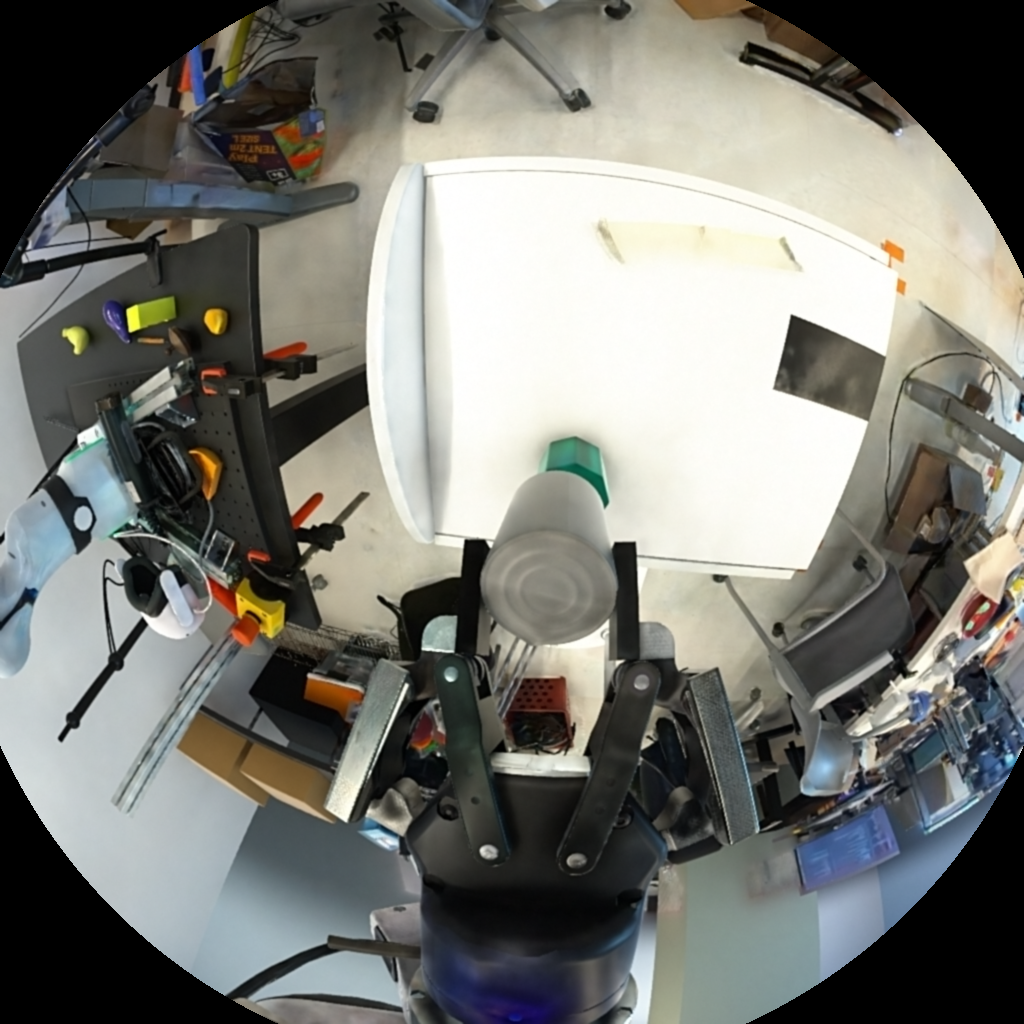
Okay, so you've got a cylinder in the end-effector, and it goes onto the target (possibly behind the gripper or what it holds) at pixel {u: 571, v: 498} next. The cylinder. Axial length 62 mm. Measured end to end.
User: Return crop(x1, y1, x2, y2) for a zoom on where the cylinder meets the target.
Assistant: crop(410, 440, 700, 730)
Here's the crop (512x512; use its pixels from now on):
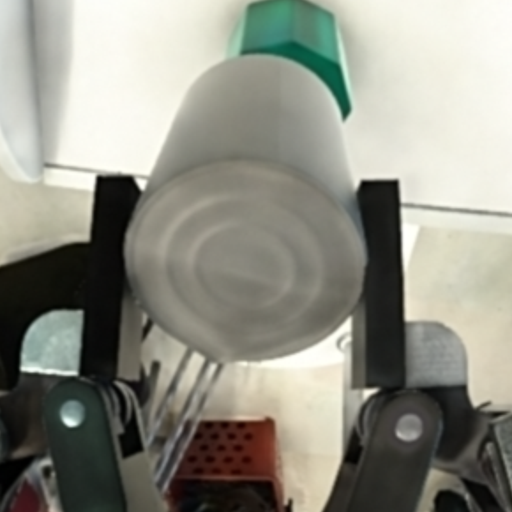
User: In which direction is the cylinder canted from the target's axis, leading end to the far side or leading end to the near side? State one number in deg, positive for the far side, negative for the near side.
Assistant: 9
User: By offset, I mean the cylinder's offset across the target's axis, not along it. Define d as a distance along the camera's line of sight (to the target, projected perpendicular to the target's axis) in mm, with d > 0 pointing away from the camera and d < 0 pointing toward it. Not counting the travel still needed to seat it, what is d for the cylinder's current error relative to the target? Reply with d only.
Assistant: -8.3
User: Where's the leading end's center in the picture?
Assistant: (258, 134)
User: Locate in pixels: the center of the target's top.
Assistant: (284, 103)
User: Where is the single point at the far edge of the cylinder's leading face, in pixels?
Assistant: (254, 207)
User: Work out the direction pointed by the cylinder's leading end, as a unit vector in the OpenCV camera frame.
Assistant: [0.14, -0.38, 0.91]
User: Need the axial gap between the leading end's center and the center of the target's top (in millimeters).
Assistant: 30.9 mm
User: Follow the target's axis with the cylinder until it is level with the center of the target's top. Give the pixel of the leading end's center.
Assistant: (263, 78)
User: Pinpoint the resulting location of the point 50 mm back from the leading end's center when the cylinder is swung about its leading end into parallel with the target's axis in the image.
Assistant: (245, 269)
